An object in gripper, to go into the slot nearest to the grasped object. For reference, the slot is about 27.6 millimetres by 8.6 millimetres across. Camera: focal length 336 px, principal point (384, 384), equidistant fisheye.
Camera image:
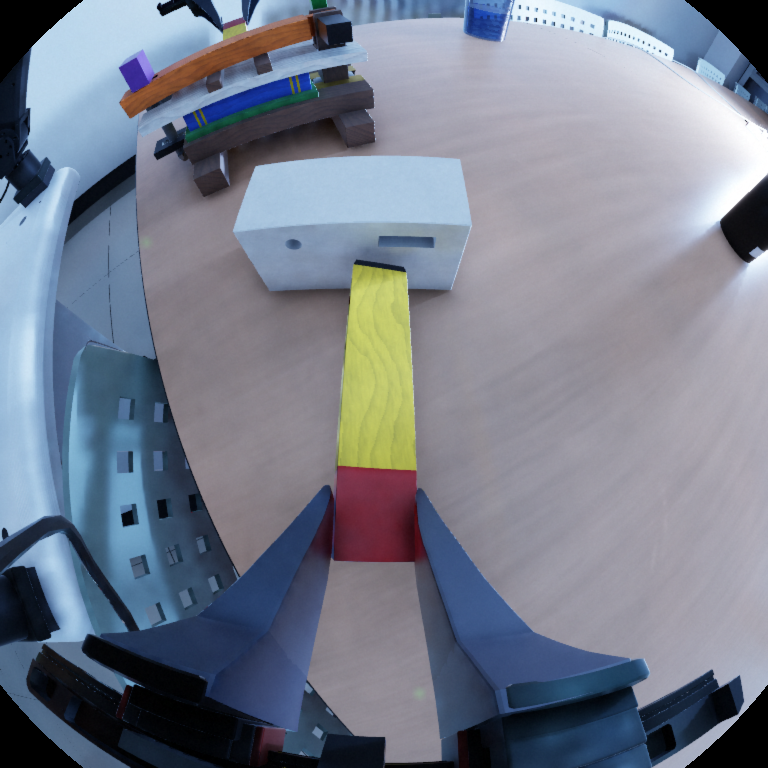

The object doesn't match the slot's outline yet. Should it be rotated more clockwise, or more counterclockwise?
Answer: It should be rotated more counterclockwise.
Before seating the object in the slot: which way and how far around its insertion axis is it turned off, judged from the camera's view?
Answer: clockwise 12°
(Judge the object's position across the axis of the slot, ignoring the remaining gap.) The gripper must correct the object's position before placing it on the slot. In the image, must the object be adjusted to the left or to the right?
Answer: To the right
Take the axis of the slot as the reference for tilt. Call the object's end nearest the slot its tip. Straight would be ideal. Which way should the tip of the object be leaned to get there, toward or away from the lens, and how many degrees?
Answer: Toward the lens, 13°
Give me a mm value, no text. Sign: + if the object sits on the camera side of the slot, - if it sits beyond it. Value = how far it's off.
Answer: -8
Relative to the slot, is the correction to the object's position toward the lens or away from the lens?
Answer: Toward the lens
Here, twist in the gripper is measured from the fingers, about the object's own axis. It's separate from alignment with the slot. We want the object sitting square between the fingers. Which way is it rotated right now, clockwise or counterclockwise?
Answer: Right now it's rotated clockwise, by 13°.
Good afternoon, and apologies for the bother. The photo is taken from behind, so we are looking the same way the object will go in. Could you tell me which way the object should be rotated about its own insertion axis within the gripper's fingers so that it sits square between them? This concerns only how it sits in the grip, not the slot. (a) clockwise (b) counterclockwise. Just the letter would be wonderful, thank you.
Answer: b
